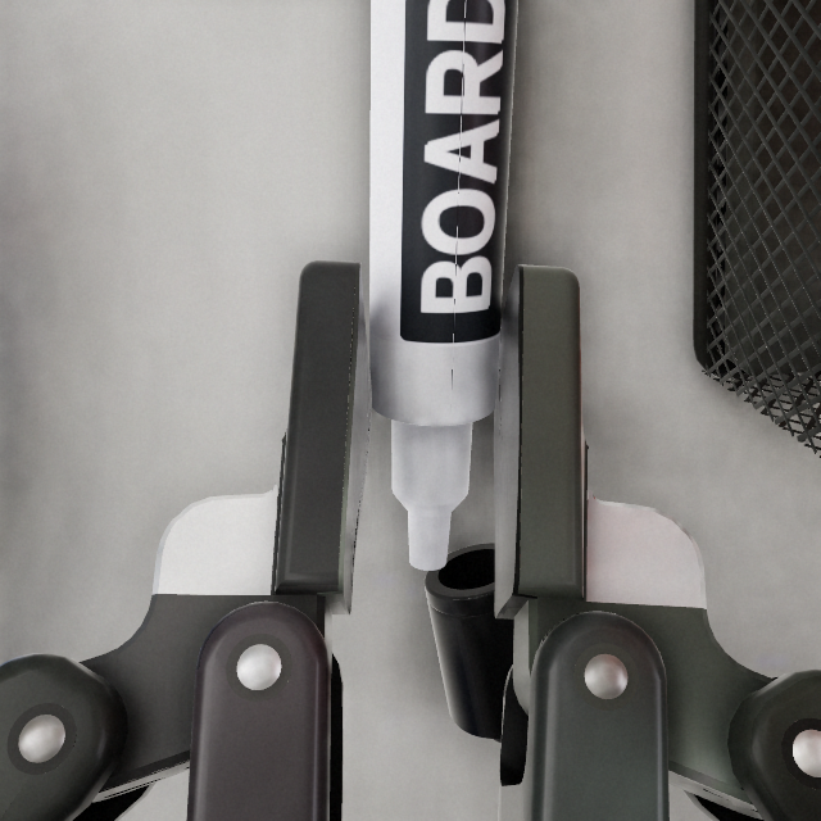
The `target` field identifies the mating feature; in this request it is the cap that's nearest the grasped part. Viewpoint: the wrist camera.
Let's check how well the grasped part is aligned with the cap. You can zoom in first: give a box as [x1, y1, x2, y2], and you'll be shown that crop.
[240, 300, 630, 690]
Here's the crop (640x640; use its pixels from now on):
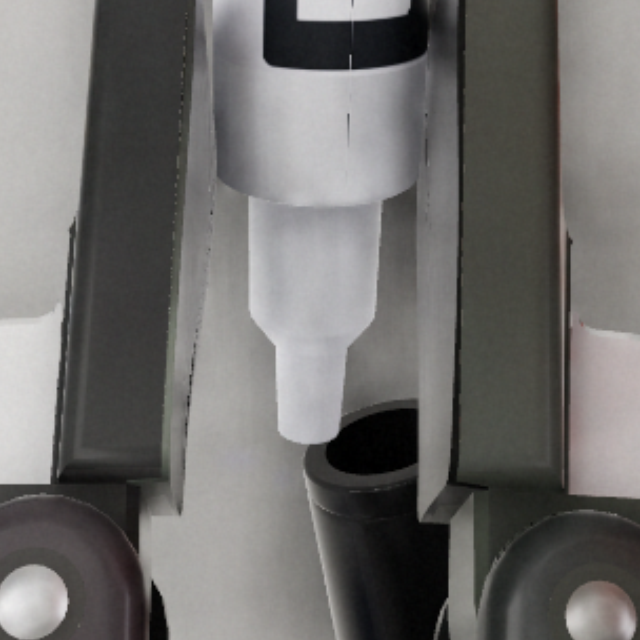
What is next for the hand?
Swing the grasped part's tail end 15° left and 2° farther from the camera, pivoting on its leading end. Shift the grasped part 6.5 mm right and 2.1 mm farther from the camera. Then slide it straight in.
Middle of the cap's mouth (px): (386, 440)
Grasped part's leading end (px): (308, 439)
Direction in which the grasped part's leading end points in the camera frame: [-0.02, 0.94, 0.33]
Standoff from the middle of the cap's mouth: 3.2 mm
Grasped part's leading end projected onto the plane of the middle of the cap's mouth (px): (317, 471)
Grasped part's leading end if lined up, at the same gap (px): (377, 408)
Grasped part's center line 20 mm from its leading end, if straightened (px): (249, 226)
